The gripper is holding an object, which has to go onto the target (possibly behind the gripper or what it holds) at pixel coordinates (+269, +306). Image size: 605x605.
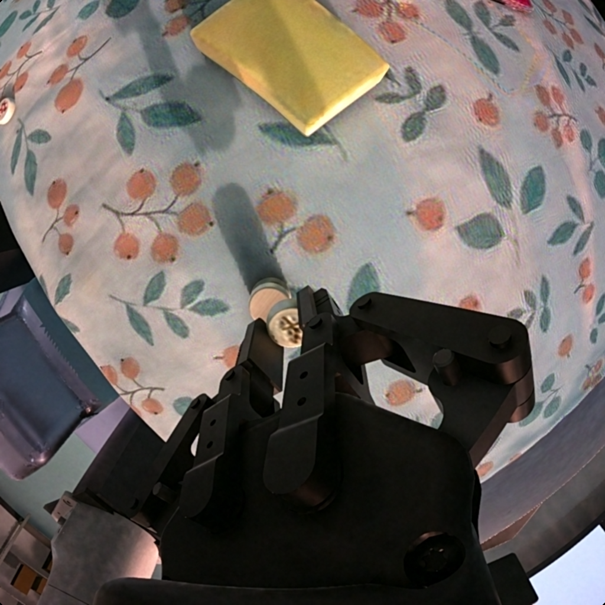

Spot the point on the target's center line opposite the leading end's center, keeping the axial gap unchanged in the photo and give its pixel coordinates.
(266, 316)
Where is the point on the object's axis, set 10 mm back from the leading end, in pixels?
(291, 328)
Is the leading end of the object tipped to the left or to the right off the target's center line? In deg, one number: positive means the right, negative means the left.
-3.7
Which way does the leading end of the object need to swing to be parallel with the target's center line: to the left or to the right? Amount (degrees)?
Right, 3.7 deg
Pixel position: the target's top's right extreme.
(289, 309)
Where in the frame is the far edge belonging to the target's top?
(267, 326)
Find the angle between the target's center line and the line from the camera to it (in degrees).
18.0 deg
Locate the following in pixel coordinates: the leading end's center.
(290, 318)
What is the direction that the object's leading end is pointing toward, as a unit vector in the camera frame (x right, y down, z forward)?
[-0.08, -0.46, 0.89]
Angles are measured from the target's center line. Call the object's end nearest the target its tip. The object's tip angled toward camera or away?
toward
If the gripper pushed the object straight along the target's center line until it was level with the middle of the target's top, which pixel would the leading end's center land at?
(290, 308)
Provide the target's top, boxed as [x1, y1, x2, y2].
[248, 286, 289, 326]
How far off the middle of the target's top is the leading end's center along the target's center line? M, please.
0.0161 m
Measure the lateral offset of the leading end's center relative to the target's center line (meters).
0.0123 m
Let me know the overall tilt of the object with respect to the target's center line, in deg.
10.8 deg
